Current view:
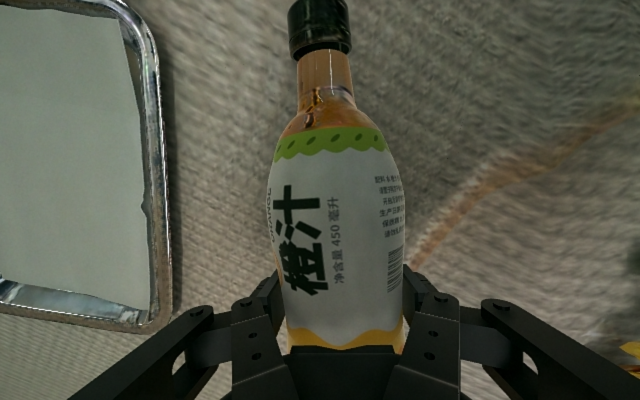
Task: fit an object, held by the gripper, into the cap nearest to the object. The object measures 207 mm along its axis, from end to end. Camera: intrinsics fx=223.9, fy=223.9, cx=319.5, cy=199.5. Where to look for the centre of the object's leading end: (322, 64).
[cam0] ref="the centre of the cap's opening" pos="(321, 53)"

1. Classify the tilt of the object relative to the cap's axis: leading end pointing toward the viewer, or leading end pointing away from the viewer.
away
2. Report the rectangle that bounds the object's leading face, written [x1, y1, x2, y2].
[297, 49, 348, 77]
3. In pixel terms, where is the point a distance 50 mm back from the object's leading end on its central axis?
(331, 163)
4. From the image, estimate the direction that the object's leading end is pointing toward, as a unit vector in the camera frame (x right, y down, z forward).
[-0.09, -0.99, -0.06]
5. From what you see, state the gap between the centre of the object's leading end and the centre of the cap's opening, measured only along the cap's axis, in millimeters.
5.6 mm
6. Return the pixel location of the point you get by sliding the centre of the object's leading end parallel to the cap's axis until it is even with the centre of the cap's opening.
(321, 52)
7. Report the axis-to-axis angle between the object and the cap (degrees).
12 deg
